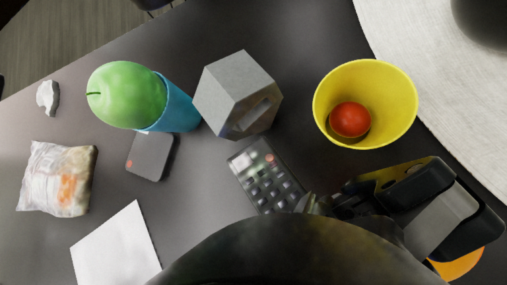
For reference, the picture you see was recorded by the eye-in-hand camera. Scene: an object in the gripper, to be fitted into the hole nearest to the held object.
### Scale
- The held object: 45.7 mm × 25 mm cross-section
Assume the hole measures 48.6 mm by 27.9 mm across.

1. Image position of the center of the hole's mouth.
(252,115)
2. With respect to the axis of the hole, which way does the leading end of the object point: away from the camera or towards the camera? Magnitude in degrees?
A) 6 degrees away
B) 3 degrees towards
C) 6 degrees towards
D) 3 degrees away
A
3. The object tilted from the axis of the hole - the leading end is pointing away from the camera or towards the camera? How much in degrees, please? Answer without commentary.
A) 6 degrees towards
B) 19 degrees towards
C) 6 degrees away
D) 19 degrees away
C
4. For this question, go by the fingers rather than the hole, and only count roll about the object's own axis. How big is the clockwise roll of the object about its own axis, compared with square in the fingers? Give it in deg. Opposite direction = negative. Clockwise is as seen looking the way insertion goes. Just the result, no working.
9
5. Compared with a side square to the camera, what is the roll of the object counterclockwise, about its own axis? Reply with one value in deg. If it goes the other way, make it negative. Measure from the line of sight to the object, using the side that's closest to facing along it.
1
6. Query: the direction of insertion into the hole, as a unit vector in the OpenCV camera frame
[-0.60, -0.74, 0.30]
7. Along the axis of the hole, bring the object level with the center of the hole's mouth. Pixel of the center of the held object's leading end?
(232,131)
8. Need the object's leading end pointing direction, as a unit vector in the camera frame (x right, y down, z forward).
[-0.54, -0.74, 0.40]
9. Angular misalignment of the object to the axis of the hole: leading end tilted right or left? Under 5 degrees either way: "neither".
neither
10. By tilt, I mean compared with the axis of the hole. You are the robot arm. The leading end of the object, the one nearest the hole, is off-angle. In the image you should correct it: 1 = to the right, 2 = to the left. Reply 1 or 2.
2
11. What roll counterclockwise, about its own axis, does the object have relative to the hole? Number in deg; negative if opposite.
-14
